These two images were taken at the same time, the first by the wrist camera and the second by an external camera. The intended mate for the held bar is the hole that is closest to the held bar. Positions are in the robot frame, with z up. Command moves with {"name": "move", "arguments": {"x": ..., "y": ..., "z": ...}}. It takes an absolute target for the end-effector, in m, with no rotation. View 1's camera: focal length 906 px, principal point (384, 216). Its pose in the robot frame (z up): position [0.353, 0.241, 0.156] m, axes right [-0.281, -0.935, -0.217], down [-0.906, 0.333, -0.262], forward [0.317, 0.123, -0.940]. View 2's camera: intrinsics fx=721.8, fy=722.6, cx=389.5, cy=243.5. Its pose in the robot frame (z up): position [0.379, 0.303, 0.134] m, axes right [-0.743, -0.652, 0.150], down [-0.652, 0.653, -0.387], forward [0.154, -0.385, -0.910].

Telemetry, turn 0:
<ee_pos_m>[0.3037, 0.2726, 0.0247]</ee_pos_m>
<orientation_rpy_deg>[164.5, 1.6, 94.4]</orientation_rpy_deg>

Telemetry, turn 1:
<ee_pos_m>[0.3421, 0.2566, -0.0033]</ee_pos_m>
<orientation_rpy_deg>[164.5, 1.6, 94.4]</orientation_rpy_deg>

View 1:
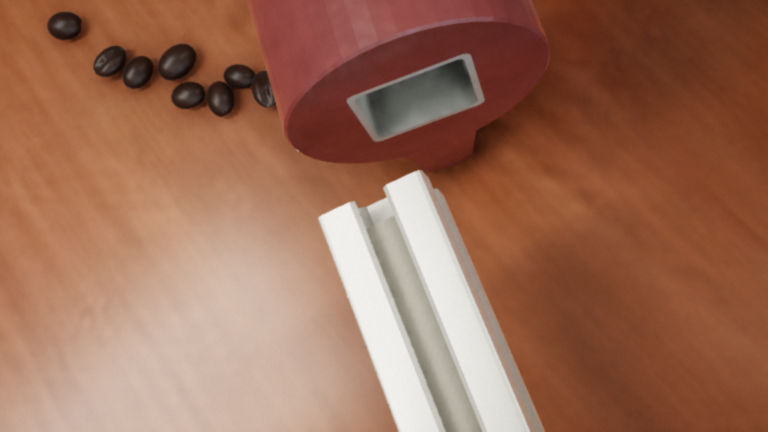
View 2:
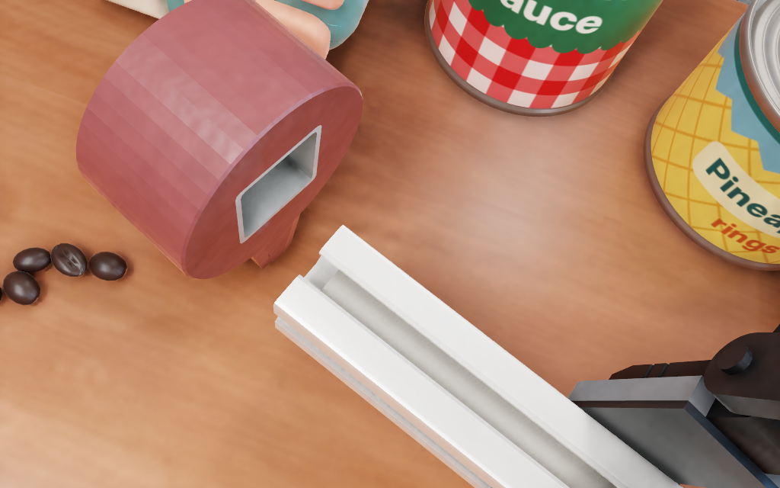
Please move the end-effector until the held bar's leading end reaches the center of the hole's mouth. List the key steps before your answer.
Now at [0.3421, 0.2566, -0.0033]
Move by [0.0207, -0.0127, -0.0052]
x: 0.3421 + 0.0207 = 0.3628
y: 0.2566 - 0.0127 = 0.2439
z: -0.0033 - 0.0052 = -0.0085
Final answer: {"name": "move", "arguments": {"x": 0.3628, "y": 0.2439, "z": -0.0085}}

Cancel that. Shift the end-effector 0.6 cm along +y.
{"name": "move", "arguments": {"x": 0.3421, "y": 0.2626, "z": -0.0033}}

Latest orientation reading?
[164.5, 1.6, 94.4]

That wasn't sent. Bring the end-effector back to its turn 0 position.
{"name": "move", "arguments": {"x": 0.3037, "y": 0.2726, "z": 0.0247}}
